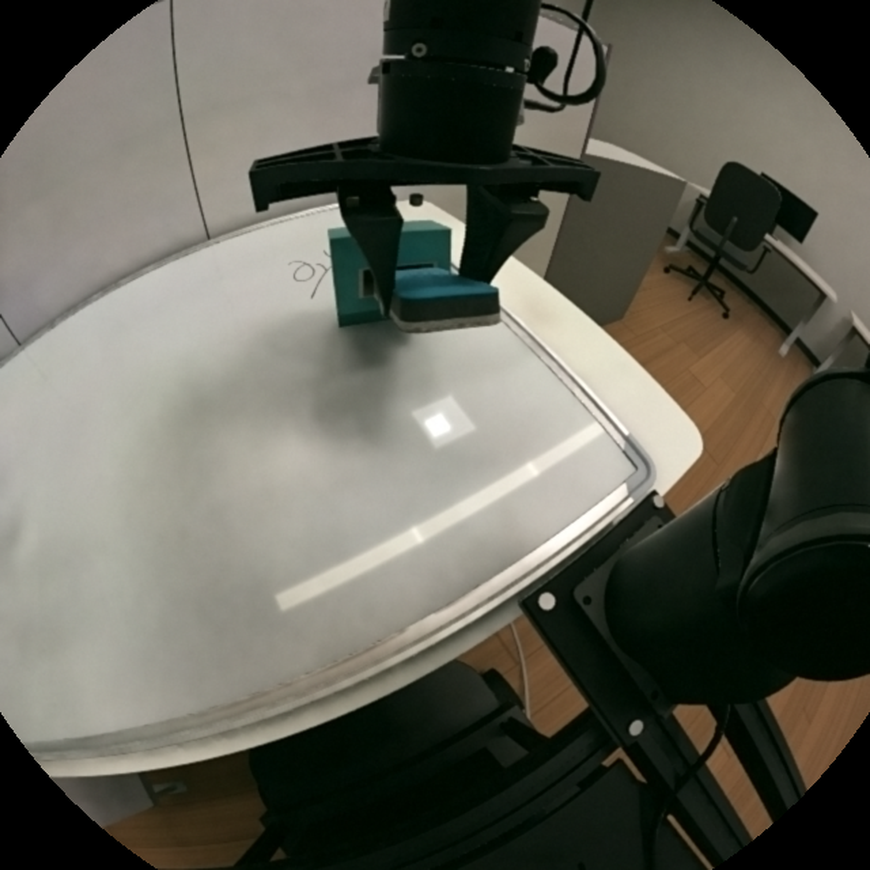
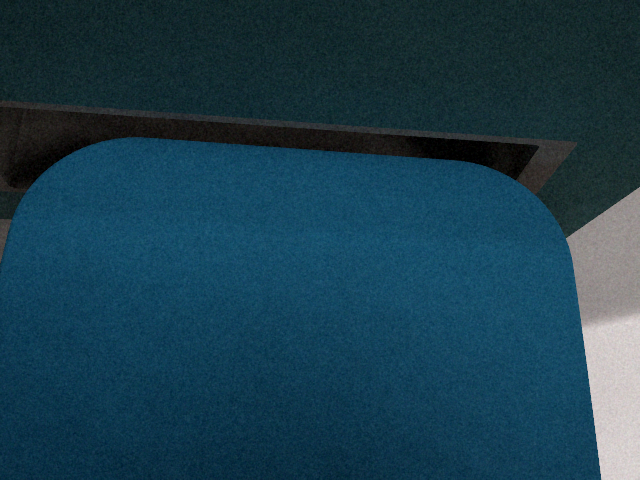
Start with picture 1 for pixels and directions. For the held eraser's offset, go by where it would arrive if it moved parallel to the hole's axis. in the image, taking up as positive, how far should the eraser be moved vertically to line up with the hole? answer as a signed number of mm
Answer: +2.0 mm

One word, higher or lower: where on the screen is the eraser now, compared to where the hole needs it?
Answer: lower

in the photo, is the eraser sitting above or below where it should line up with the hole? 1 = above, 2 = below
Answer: 2

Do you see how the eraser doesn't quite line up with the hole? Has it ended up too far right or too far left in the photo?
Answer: It's ended up too far right.

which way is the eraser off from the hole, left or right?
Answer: right

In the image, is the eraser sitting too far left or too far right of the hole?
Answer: Right

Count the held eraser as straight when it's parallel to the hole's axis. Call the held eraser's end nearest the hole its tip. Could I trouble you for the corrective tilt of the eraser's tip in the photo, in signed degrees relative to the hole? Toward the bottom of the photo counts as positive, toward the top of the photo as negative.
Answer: -9°
